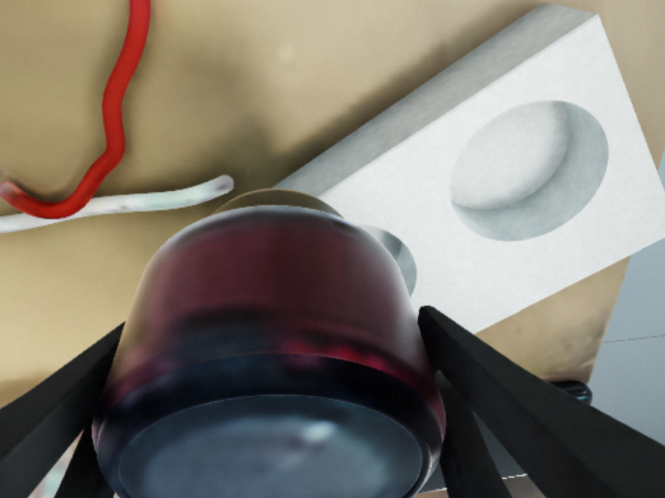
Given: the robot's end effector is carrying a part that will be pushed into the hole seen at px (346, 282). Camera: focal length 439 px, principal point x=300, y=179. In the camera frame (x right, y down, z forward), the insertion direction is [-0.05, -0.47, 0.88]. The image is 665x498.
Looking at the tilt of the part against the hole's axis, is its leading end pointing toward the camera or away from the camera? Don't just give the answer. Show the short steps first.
If it were straight, the part would be seen about 37° from end-on
It's seen about 41° from end-on
Its back end leans 41 - 37 = 4° away from the camera, so its leading end points toward the camera
Final answer: Toward
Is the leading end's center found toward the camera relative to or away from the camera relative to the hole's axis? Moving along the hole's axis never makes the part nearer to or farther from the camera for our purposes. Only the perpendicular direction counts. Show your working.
Leading end at x=277, y=247, hole at x=346, y=282
Gap along the axis ≈ 19.5 mm
Pushed straight in, it lands at x=277, y=213
Its miss has a component of 76.8 px toward the camera
Scale that way ≈ 2.17 px/mm
Offset = 76.8 / 2.17 = 35.4 mm
Final answer: Toward
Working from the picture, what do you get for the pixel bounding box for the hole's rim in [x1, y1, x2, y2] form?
[276, 223, 416, 333]
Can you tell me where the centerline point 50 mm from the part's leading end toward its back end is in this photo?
x=277, y=402
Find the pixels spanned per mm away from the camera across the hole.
2.0
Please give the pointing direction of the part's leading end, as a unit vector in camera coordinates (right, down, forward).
[-0.04, -0.54, 0.84]
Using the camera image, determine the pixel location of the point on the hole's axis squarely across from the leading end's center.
x=354, y=320
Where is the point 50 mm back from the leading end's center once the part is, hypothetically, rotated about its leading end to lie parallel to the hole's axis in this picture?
x=278, y=391
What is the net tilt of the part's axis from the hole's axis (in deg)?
4 degrees
